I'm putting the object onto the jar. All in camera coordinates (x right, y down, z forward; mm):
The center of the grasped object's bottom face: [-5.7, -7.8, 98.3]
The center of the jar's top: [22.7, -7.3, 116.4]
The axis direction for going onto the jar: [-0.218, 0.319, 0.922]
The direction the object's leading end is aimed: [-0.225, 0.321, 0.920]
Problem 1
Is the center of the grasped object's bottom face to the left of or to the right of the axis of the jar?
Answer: left
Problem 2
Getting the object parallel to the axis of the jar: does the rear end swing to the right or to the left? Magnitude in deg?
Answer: 0.4 degrees left
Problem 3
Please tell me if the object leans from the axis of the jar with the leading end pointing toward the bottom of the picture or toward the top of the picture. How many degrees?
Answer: 0.1 degrees down
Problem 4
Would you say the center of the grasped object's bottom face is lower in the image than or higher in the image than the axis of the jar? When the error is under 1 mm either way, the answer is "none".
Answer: lower
